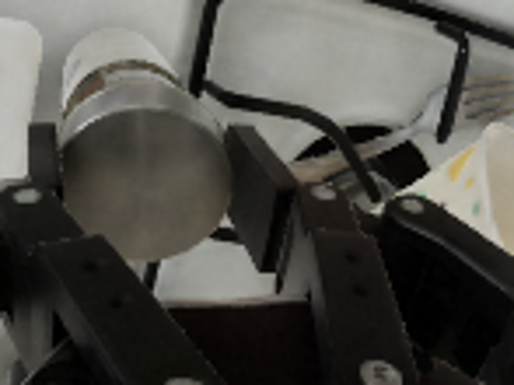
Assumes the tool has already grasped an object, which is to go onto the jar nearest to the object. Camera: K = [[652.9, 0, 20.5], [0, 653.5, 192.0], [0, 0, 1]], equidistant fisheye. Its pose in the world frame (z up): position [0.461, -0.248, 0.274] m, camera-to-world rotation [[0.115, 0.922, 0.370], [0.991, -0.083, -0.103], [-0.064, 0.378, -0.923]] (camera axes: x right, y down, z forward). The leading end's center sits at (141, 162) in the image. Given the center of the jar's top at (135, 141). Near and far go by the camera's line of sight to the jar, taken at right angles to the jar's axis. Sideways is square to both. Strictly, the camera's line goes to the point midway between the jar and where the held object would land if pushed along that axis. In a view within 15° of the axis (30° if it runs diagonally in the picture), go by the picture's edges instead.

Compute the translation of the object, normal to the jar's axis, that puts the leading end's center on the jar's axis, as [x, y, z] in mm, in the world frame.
[2.2, 0.8, 0.0]
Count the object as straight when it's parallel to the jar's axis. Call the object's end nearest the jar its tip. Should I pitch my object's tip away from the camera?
Yes.
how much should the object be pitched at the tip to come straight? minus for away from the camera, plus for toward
-8°
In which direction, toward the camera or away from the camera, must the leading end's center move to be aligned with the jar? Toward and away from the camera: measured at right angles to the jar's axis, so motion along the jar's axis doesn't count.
Away
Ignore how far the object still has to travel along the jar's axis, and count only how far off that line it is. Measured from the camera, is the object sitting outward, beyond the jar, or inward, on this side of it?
Inward
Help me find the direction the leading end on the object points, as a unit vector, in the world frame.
[-0.16, 0.09, -0.98]
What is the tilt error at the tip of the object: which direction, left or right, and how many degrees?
Right, 7°
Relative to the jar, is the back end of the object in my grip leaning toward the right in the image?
No
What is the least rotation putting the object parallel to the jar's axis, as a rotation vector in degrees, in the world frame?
[-5, -9, 0]
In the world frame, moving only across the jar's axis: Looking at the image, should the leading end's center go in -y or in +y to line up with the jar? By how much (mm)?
+y, 1 mm
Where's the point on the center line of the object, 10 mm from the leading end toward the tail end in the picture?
(142, 182)
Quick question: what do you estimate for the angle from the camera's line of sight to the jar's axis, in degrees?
19°
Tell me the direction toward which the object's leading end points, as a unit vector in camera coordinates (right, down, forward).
[0.13, -0.53, 0.84]
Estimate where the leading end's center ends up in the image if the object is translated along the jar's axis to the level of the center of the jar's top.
(132, 134)
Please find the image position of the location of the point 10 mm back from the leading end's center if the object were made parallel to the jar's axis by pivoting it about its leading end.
(145, 176)
